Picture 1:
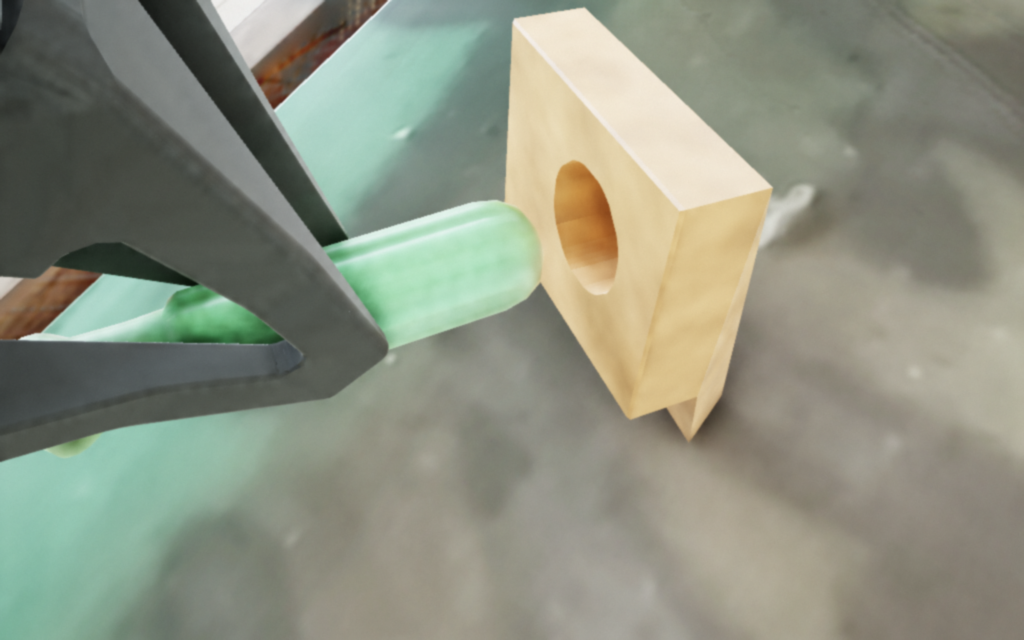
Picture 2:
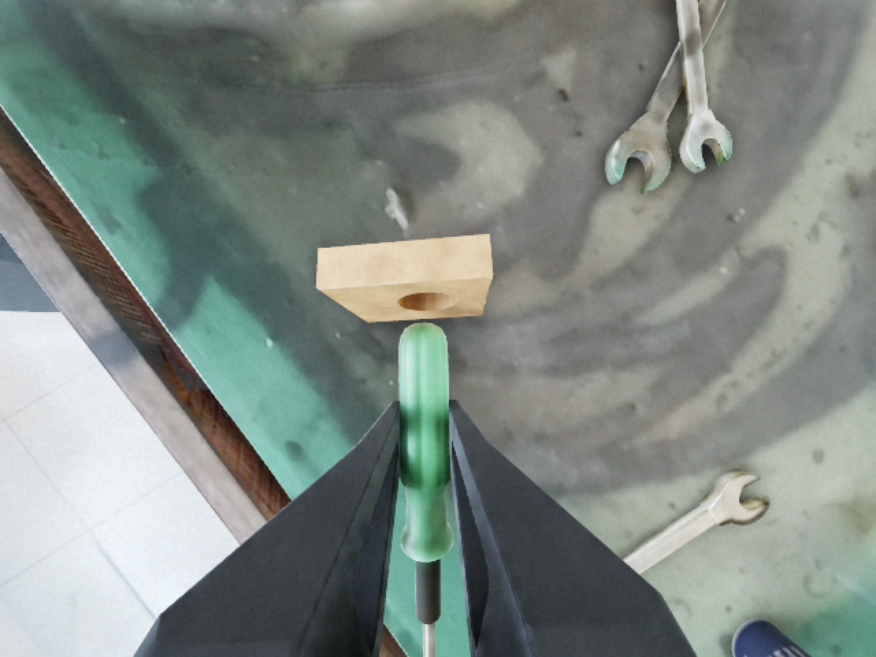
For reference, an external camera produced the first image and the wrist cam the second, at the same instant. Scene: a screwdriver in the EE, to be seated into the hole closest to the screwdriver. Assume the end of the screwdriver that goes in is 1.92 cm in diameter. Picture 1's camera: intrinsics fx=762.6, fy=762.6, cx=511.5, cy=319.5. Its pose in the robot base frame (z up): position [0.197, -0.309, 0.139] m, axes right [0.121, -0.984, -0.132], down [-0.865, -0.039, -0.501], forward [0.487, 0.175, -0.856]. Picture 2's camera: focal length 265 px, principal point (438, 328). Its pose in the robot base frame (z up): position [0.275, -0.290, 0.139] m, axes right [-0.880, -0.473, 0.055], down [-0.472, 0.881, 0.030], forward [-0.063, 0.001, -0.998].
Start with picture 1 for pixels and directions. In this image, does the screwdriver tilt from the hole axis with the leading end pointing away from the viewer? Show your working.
If it were straight, the screwdriver would be seen about 69° from end-on
It's seen about 75° from end-on
Its rear end leans 75 - 69 = 6° away from the viewer, so its leading end points toward the viewer
Answer: no

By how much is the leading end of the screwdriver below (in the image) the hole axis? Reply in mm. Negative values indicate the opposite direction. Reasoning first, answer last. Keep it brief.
Leading end at (536, 241), hole at (583, 229)
Gap along the axis ≈ 7.7 mm
Pushed straight in, it lands at (576, 231)
Its miss has a component of 0.4 px toward the bottom of the picture
Scale that way ≈ 5.71 px/mm
Offset = 0.4 / 5.71 = 0.1 mm
Answer: 0.1

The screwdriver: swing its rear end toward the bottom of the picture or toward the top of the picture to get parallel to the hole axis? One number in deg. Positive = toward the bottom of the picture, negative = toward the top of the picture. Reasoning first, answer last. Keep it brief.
Leading end at (536, 241)
50 mm back along its center line: (251, 332)
If it were straight, that would be at (244, 315)
The difference has a component of 18.0 px toward the bottom of the picture
At about 6.33 px/mm, that's 18.0 / 6.33 = 2.8 mm
Its rear end leans asin(2.8 / 50) = 3° that way, so its leading end points toward the top of the picture
Answer: -3

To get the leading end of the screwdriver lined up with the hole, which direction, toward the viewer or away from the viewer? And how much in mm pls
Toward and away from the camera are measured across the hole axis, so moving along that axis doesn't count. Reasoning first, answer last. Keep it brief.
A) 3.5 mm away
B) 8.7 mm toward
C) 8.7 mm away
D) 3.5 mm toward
Picture 1: leading end at (536, 241), hole at (583, 229)
Picture 2: leading end at (422, 323), hole at (427, 302)
Let g be the gap along the axis, d the offset away from picture 1's camera, and s the offset downward in picture 1
s ≈ 0.1 mm
In picture 1 it looks 8.4 mm out along the axis: 0.91 g + 0.41 d = 8.4
In picture 2 it looks -2.1 mm across the axis (right is positive): -0.63 d + 0.78 s = -2.1
Solving: g = 7.7 mm, d = 3.5 mm
Answer: D

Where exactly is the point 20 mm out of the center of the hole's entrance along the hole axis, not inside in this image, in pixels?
(476, 256)

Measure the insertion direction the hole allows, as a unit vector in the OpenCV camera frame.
[0.92, -0.26, 0.30]

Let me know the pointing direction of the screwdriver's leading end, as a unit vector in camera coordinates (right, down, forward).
[0.93, -0.31, 0.21]

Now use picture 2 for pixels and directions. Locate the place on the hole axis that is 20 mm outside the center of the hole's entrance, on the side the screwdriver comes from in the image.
(428, 352)

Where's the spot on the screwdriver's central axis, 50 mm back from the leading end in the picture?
(425, 452)

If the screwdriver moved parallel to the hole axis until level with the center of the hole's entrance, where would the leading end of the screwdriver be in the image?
(422, 304)

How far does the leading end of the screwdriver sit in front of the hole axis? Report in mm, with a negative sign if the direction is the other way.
-2.7

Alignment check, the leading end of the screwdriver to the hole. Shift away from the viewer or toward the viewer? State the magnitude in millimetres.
toward, 2.7 mm
